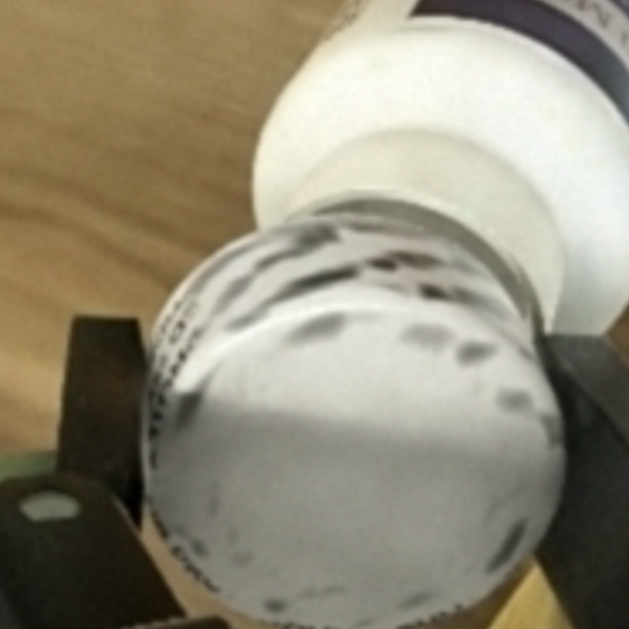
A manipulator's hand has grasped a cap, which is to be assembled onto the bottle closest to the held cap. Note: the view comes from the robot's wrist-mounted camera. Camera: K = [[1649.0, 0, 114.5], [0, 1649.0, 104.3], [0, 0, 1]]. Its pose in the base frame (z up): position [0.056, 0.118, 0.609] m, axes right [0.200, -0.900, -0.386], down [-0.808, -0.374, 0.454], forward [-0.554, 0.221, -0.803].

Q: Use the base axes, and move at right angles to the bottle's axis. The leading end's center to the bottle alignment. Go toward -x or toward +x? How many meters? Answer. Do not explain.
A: +x, 0.0014 m
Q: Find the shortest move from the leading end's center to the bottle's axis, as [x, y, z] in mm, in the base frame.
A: [1.4, -3.3, 0.0]
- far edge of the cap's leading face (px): (279, 525)
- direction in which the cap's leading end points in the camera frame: [0.00, -0.40, 0.92]
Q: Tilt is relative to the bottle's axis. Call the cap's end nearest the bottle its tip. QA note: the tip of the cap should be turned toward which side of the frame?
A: Right
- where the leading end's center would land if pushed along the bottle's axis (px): (363, 313)
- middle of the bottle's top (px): (396, 315)
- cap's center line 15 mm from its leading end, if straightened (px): (289, 469)
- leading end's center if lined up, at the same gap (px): (368, 378)
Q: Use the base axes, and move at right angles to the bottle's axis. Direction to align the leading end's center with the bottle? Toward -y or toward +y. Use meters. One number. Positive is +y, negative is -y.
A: -0.0033
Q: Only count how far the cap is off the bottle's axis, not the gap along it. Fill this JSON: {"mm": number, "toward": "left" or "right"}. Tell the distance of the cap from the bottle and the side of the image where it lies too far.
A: {"mm": 3.2, "toward": "left"}
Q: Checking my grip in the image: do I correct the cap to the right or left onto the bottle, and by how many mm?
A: Right, 3.2 mm
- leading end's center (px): (333, 375)
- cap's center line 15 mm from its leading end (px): (353, 464)
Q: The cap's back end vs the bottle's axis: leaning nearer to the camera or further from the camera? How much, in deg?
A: nearer, 12°
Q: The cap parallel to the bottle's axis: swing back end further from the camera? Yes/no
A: yes
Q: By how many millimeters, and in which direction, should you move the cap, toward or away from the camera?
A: 1.6 mm toward the camera
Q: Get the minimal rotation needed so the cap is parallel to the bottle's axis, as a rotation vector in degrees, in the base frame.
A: [-21, -11, 0]
